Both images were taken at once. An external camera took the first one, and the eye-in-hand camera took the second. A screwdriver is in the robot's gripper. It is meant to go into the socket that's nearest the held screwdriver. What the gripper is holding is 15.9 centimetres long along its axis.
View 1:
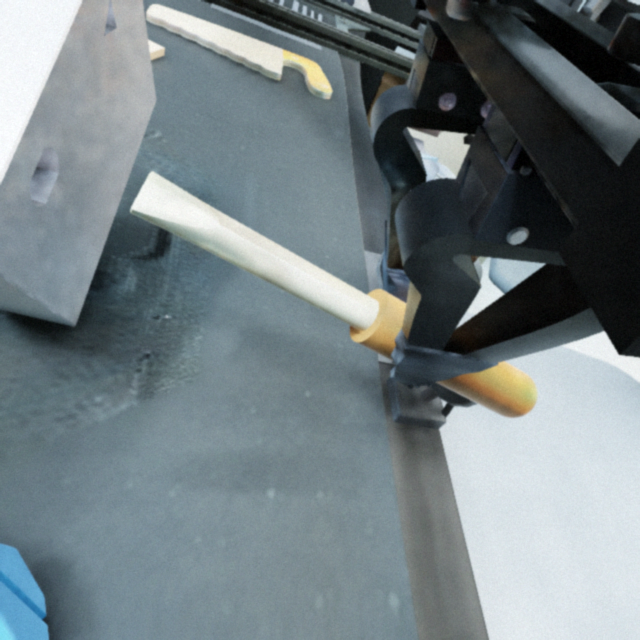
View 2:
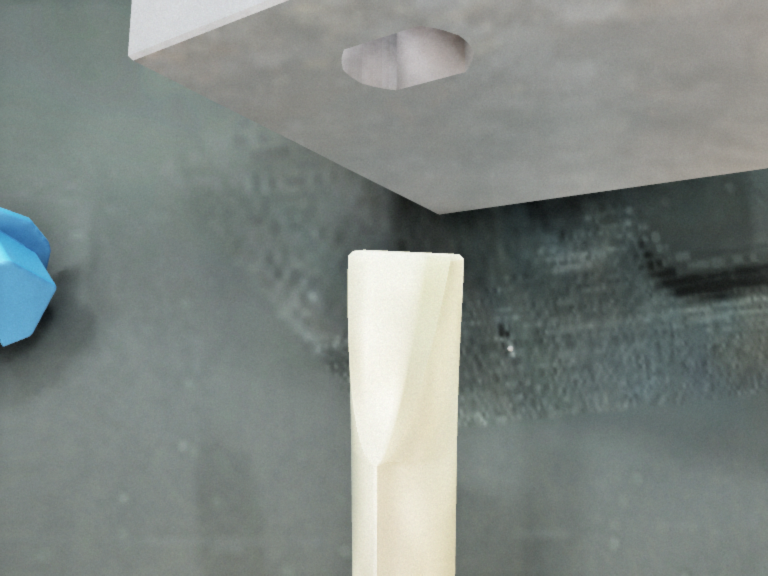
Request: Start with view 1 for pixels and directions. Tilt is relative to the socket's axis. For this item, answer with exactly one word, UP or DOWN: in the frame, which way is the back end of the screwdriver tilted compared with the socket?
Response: DOWN
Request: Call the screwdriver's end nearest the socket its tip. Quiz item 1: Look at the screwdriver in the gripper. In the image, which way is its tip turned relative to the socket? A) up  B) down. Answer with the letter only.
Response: A
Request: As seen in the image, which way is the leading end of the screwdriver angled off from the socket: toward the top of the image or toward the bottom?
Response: top
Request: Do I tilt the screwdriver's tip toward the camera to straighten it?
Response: No.
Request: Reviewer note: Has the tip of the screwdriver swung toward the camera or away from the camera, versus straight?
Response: The tip has swung 9.7° toward the camera.
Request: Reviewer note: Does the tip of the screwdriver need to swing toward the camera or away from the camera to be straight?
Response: The tip needs to swing 9.7° away from the camera.
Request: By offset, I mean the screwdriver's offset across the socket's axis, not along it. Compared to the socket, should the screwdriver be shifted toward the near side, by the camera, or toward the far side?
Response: Toward the far side, 2.8 mm.
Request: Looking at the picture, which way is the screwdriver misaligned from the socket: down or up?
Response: Up
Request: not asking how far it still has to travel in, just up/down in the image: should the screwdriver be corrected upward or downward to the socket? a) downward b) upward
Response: a
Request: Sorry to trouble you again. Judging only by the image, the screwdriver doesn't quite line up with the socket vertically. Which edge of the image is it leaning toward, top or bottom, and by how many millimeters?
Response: Top, 3.6 mm
